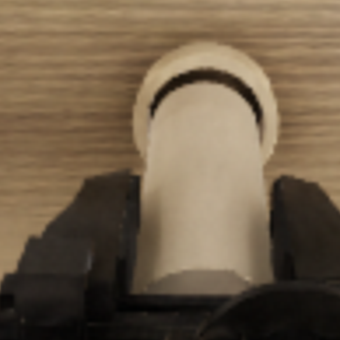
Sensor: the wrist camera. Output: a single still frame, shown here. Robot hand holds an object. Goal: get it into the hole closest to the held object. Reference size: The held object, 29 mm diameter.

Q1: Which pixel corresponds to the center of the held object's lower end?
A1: [204, 131]
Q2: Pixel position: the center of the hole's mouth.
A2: [205, 125]
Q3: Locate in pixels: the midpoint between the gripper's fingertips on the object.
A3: [204, 217]
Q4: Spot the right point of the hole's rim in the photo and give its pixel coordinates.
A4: [264, 127]
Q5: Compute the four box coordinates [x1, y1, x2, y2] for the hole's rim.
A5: [147, 69, 264, 180]
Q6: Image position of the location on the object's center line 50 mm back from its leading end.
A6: [204, 223]
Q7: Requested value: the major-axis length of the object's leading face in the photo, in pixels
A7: 106 px
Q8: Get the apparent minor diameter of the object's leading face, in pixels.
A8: 96 px
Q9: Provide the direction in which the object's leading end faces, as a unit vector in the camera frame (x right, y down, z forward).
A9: [-0.04, -0.47, 0.88]
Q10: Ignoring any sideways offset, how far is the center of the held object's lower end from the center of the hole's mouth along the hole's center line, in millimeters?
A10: Hard to tell from this far: about 0 to 19 mm. A closer look would help.
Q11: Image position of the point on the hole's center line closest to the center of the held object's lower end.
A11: [205, 131]
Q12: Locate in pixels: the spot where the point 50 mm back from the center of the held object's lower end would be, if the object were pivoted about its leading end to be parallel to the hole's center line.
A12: [202, 200]
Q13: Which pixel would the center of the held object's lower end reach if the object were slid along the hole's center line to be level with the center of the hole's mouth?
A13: [204, 126]
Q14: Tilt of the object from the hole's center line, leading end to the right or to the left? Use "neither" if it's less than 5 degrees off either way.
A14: neither
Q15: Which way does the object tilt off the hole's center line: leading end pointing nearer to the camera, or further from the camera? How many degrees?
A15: nearer, 7 degrees
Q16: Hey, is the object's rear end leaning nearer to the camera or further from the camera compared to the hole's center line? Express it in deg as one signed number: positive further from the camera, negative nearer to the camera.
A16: 7
